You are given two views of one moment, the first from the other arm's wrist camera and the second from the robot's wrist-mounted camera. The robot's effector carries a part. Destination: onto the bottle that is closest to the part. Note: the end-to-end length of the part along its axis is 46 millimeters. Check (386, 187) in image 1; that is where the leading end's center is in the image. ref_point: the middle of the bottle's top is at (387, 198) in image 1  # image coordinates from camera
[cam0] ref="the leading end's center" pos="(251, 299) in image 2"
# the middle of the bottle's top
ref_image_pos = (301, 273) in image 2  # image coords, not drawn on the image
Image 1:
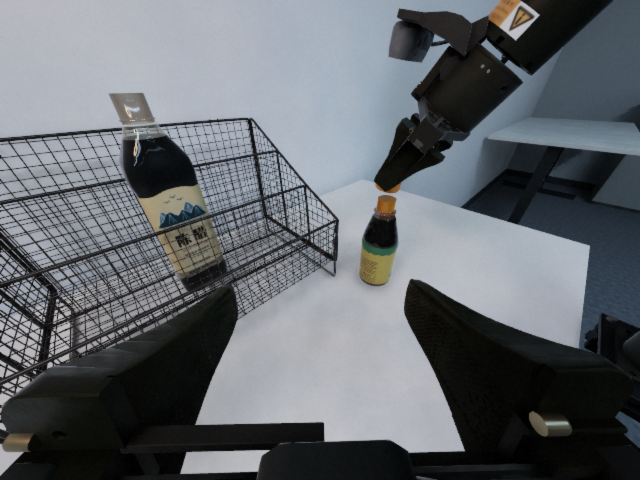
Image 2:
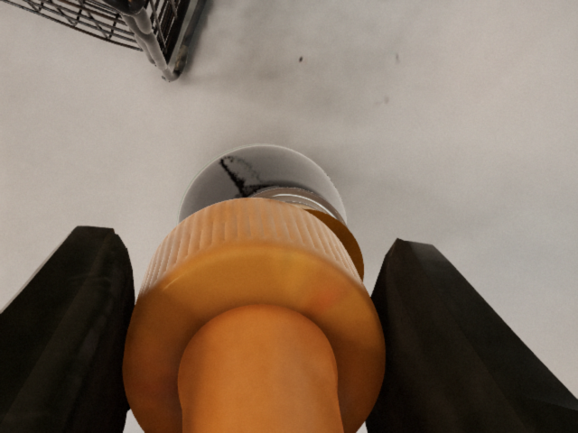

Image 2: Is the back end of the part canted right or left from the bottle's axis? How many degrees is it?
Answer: Left, 3 degrees
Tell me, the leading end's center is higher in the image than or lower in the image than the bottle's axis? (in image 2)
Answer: Higher
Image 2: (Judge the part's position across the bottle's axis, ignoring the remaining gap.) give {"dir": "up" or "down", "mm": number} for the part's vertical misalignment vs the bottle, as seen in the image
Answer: {"dir": "up", "mm": 1}
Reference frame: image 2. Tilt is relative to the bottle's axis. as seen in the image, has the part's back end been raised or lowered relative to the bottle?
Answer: it's been lowered.
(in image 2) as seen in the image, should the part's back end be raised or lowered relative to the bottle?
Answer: it should be raised.
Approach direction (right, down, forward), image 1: [0.01, 0.82, 0.57]
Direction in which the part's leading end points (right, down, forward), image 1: [-0.10, 0.75, 0.66]
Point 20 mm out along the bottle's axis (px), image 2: (324, 301)
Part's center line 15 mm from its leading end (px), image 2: (256, 351)
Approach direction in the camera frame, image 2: [-0.16, -0.10, 0.98]
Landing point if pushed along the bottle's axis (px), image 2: (242, 271)
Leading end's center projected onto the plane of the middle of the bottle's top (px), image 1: (384, 201)
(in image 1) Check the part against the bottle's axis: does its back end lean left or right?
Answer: Right
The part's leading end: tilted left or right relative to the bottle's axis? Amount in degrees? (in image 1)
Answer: Left, 8 degrees
